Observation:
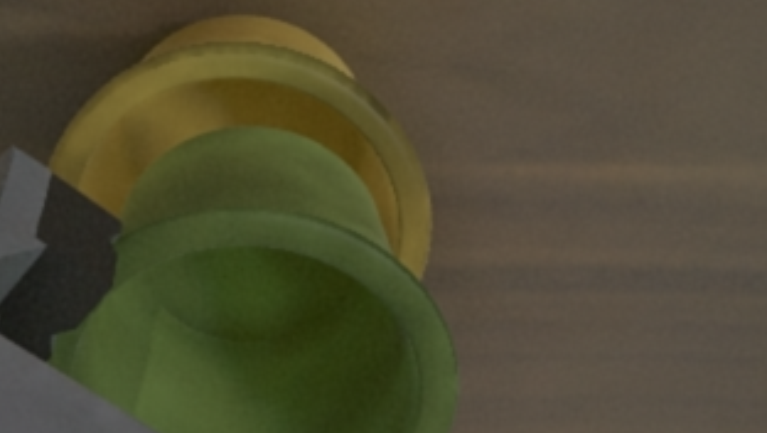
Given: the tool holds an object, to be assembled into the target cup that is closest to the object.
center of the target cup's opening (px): [235, 236]
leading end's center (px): [250, 241]
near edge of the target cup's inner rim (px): [246, 78]
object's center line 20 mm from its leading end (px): [248, 319]
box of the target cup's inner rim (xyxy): [72, 79, 400, 377]
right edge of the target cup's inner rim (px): [399, 248]
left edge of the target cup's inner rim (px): [70, 224]
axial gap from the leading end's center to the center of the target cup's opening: 3 mm
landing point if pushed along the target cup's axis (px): [250, 231]
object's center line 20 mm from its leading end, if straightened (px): [246, 309]
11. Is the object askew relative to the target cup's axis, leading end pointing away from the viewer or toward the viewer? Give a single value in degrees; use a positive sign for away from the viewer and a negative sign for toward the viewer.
-4
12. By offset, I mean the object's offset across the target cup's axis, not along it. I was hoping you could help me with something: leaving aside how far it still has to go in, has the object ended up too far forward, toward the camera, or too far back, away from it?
forward
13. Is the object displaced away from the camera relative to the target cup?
No
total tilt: 4°
